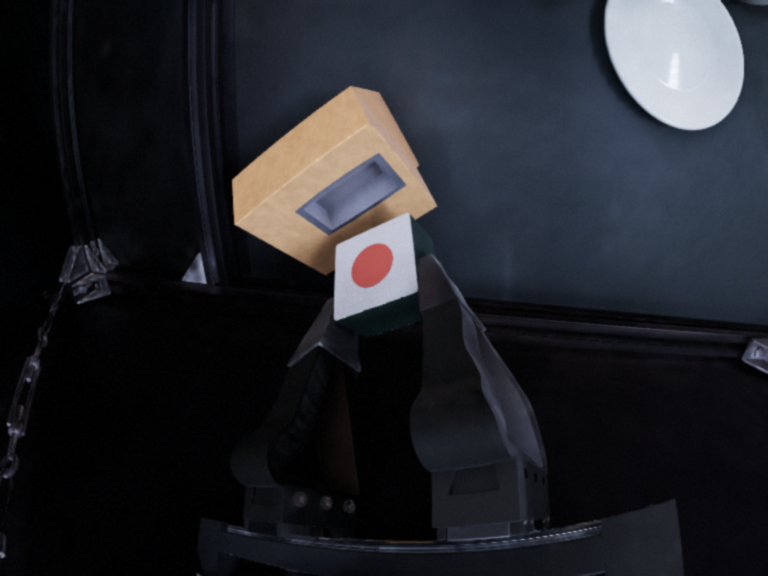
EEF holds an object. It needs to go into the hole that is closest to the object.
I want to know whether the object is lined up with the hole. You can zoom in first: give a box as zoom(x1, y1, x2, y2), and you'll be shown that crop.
zoom(210, 130, 490, 410)
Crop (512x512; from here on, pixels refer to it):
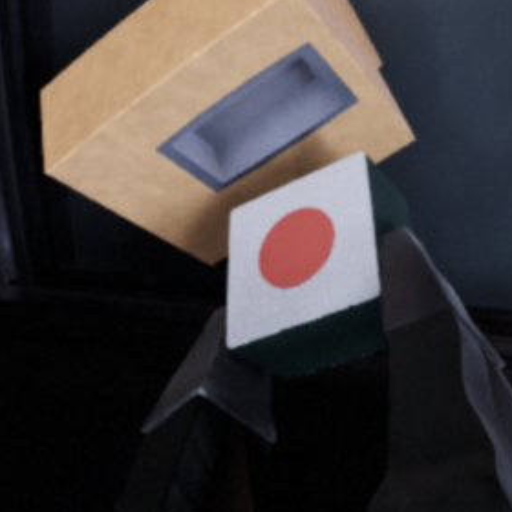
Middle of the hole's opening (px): (258, 123)
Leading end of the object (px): (318, 203)
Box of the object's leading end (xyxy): [229, 148, 406, 250]
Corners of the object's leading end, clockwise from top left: (229, 210), (364, 148), (406, 198), (279, 250)
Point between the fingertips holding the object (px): (324, 278)
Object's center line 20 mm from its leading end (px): (322, 277)
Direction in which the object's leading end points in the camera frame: [-0.05, -0.85, 0.52]
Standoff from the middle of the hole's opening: 19.0 mm
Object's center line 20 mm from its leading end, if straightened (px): (345, 274)
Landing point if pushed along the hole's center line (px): (295, 145)
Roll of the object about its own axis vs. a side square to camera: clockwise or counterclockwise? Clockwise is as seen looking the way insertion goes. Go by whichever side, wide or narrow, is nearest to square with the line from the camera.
Counterclockwise
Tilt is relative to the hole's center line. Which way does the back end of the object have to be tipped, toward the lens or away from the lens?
Away from the lens
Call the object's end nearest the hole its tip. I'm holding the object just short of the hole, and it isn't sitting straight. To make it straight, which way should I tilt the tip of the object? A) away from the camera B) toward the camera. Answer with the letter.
B
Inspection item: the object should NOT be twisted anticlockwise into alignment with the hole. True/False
True
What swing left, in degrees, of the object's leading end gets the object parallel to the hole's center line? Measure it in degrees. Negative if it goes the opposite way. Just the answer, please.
14
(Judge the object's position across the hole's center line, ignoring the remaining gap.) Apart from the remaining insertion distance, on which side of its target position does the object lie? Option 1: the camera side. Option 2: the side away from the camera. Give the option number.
2
